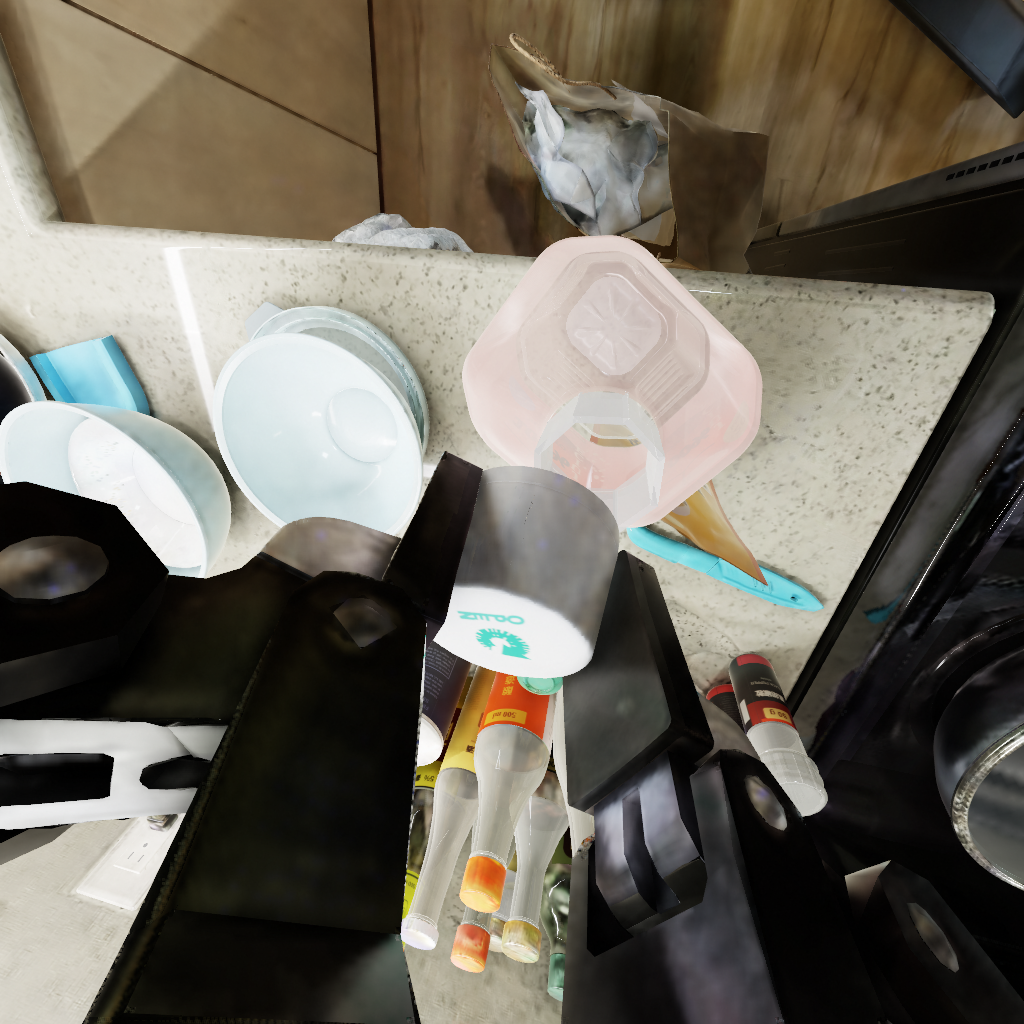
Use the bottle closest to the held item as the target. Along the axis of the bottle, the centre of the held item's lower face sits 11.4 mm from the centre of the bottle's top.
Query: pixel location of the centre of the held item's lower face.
(532, 528)
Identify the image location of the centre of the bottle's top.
(595, 478)
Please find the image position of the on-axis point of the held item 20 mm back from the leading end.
(505, 620)
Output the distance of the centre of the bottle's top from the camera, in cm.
9.2 cm
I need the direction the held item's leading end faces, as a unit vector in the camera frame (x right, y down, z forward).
[0.25, -0.73, 0.64]
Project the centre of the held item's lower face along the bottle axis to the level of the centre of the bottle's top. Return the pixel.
(541, 502)
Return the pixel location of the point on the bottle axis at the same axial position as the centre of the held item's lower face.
(593, 503)
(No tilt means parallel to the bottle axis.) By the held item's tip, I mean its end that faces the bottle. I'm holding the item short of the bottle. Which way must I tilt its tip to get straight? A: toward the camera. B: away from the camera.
B
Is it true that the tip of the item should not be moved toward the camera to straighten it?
Yes
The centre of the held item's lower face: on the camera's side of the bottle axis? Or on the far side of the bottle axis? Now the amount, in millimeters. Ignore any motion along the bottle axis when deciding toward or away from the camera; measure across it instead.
far side, 8 mm
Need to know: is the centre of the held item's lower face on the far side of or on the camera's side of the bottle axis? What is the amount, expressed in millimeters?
far side, 8 mm
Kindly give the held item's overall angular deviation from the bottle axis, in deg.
20.5°
